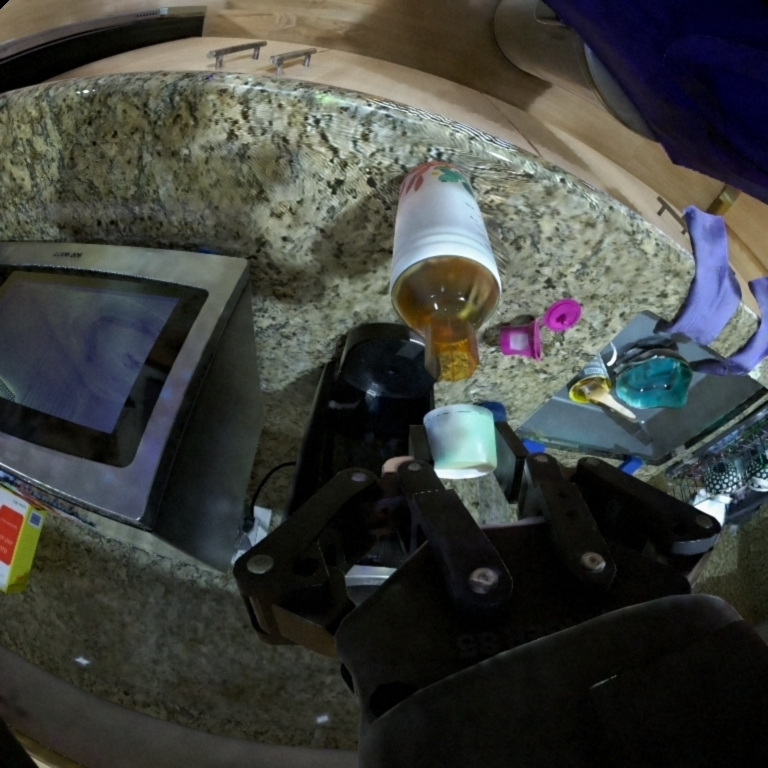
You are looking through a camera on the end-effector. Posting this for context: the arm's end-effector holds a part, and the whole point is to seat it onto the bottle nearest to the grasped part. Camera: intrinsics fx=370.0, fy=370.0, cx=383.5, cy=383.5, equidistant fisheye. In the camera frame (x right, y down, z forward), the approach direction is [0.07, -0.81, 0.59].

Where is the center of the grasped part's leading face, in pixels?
(458, 418)
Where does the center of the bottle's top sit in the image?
(452, 365)
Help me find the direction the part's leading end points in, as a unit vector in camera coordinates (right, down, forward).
[0.04, -0.88, 0.47]
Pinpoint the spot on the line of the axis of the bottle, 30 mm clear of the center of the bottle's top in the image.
(454, 419)
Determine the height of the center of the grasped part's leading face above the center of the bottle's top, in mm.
28
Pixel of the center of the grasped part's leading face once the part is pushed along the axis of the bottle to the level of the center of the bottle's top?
(455, 370)
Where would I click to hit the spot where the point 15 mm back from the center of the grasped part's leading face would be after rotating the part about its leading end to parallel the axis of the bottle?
(459, 448)
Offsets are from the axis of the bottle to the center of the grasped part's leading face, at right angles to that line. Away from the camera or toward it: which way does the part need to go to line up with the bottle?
toward
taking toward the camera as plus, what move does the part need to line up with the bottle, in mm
+4 mm
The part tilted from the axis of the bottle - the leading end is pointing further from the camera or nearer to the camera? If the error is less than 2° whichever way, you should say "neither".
nearer
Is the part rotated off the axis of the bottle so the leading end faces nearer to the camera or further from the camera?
nearer
